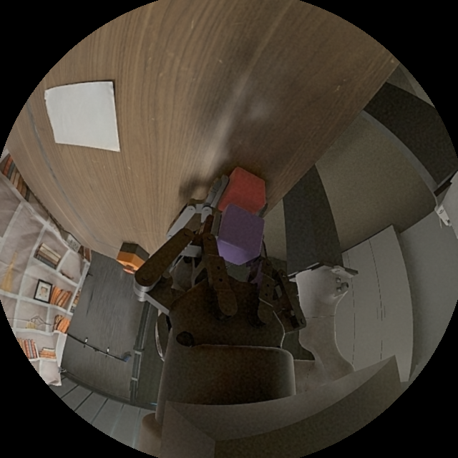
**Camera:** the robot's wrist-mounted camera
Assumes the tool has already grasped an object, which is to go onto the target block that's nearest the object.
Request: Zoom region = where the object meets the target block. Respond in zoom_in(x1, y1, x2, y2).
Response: zoom_in(190, 160, 310, 280)
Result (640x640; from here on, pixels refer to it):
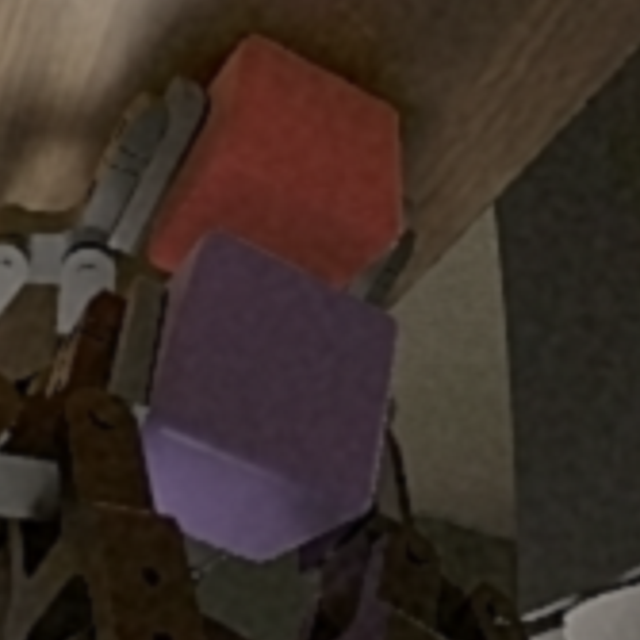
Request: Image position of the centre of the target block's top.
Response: [269, 252]
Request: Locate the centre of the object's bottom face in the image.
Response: [262, 317]
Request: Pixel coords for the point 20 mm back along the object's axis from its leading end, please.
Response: [240, 402]
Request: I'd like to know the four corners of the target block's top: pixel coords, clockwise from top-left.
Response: [231, 156], [403, 240], [298, 329], [144, 265]
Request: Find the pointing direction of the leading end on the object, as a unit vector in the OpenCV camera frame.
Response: [0.24, -0.82, 0.51]
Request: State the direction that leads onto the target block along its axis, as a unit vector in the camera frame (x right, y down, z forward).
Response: [0.12, -0.84, 0.53]
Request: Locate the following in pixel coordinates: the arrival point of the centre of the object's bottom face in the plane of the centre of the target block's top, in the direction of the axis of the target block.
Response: [269, 252]
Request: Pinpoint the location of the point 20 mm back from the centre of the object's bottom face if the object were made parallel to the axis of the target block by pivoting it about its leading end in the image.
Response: [252, 403]
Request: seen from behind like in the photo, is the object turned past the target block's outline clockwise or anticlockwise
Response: anticlockwise
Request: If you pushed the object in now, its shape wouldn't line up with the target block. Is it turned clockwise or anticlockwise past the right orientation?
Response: It's turned anticlockwise past it.
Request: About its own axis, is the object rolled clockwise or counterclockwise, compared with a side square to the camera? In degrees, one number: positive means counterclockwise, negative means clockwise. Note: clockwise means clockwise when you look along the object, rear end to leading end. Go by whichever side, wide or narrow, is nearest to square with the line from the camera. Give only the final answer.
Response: -19
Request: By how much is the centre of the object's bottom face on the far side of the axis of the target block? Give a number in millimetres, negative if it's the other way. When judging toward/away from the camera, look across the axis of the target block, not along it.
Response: -0.1
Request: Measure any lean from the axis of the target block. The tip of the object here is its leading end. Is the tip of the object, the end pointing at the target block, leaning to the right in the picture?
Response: Yes
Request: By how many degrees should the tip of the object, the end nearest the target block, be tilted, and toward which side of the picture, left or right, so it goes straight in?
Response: 7° to the left
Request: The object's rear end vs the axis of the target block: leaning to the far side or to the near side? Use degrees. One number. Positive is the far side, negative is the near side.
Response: 0
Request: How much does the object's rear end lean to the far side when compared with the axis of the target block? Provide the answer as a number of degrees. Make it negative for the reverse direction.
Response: 0
